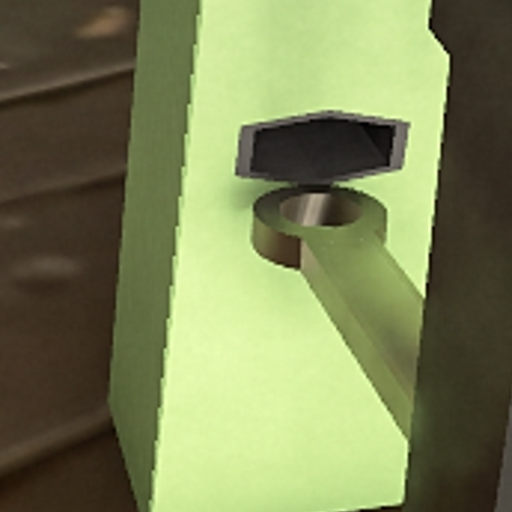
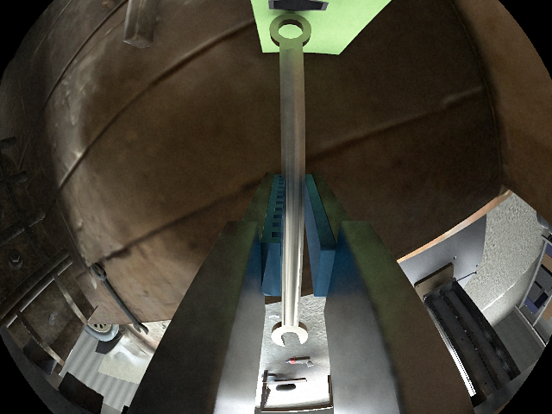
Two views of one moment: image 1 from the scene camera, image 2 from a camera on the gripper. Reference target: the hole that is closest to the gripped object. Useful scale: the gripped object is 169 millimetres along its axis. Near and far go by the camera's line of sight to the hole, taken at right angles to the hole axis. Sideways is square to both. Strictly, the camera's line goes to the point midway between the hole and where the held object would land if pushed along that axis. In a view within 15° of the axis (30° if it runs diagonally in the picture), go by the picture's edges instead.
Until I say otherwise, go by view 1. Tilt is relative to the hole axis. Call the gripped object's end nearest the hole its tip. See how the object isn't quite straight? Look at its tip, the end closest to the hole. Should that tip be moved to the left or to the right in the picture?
Right
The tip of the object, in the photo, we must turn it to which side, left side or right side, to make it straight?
right
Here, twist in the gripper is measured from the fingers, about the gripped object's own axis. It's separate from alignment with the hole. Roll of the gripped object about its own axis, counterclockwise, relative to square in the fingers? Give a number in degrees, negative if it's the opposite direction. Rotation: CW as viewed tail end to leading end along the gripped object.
-1
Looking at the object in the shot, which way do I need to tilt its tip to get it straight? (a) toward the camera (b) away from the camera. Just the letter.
a
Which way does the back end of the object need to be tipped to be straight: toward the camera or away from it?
The back end needs to be tipped away from the camera.
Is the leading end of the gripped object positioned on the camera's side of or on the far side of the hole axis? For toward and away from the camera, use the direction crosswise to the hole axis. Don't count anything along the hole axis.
far side
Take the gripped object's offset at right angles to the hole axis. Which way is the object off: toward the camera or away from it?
Away from the camera, 3.2 mm.
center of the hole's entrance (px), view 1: [324, 148]
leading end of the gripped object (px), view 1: [301, 199]
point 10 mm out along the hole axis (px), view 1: [347, 185]
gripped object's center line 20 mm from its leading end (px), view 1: [348, 267]
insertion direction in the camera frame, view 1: [-0.38, -0.40, 0.83]
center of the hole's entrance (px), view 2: [298, 4]
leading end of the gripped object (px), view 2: [289, 16]
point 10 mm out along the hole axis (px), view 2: [299, 23]
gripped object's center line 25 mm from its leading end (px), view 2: [291, 65]
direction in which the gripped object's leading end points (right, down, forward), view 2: [-0.01, -0.96, -0.28]
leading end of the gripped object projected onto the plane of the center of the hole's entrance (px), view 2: [289, 11]
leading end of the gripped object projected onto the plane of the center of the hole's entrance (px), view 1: [295, 190]
